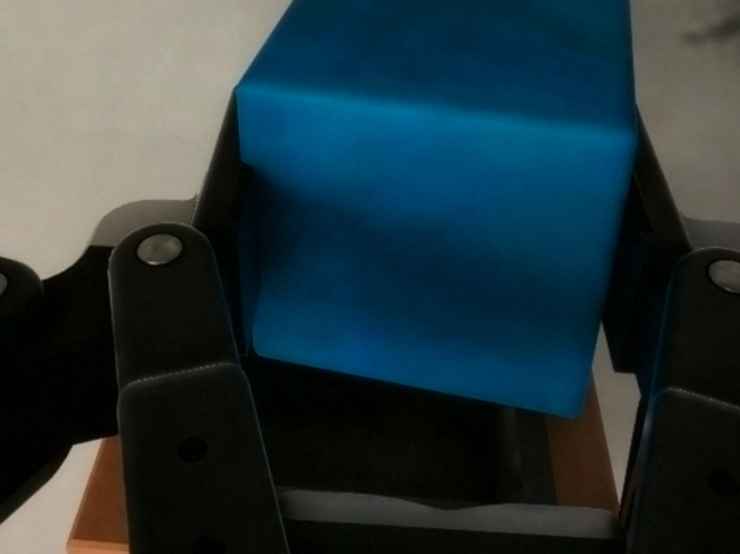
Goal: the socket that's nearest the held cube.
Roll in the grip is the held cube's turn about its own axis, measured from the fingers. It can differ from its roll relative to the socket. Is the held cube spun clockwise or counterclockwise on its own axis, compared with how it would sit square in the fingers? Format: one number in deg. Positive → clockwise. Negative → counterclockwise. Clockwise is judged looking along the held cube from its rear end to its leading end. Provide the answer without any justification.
10.1
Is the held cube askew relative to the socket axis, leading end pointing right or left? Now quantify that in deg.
right, 0.9°
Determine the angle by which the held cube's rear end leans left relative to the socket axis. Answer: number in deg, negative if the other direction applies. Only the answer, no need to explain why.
0.9
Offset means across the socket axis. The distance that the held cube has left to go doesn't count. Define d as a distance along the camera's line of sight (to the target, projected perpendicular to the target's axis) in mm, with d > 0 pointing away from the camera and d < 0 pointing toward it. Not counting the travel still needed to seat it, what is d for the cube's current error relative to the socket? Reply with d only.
4
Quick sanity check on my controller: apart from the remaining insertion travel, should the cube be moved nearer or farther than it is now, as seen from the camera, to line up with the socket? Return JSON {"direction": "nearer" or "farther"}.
{"direction": "nearer"}
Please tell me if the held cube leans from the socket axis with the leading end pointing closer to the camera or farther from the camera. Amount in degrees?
closer, 0.5°
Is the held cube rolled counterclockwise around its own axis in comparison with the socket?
no
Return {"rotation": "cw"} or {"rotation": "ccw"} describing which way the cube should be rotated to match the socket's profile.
{"rotation": "ccw"}
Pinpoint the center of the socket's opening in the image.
(359, 357)
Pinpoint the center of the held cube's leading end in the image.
(435, 277)
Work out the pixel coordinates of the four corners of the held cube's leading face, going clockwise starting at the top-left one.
(330, 172), (586, 210), (581, 424), (251, 358)
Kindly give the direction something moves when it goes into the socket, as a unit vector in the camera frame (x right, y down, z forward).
[-0.01, 0.85, 0.52]
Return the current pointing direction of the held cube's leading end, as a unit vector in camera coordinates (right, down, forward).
[0.01, 0.86, 0.51]
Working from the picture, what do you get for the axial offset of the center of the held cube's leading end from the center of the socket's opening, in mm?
17 mm
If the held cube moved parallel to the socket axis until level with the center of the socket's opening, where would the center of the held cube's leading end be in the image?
(428, 345)
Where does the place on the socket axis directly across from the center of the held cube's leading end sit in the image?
(362, 289)
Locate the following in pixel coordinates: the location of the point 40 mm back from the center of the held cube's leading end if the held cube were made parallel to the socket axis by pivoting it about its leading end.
(453, 78)
